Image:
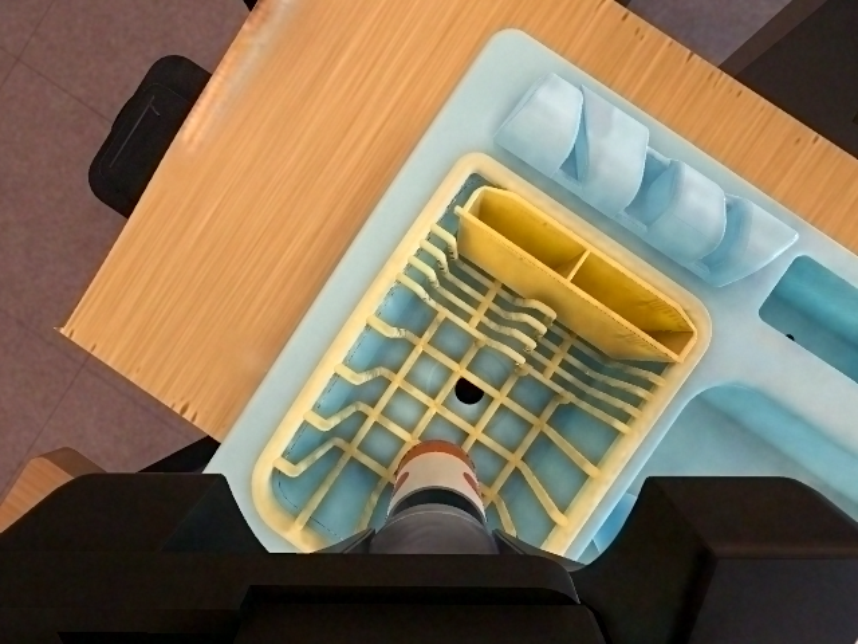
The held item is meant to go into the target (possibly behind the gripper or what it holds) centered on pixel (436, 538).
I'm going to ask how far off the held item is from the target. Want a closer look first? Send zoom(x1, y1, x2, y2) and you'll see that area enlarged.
zoom(240, 324, 560, 644)
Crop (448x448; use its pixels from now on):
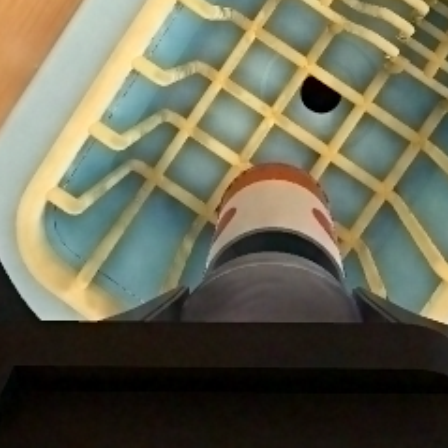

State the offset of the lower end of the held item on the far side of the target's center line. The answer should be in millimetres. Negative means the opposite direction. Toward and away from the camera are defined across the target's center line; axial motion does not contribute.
-9

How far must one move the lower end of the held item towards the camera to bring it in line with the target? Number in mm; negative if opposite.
-9

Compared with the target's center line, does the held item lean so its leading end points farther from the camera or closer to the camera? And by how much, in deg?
12° closer

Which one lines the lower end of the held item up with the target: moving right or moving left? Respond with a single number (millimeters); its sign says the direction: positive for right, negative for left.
1

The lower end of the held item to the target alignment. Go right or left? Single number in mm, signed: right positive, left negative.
1
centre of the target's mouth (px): x=274, y=300
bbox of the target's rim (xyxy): [203, 230, 344, 370]
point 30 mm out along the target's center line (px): x=272, y=375

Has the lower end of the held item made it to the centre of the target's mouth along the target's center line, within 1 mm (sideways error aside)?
no
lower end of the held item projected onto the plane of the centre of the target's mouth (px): x=271, y=271
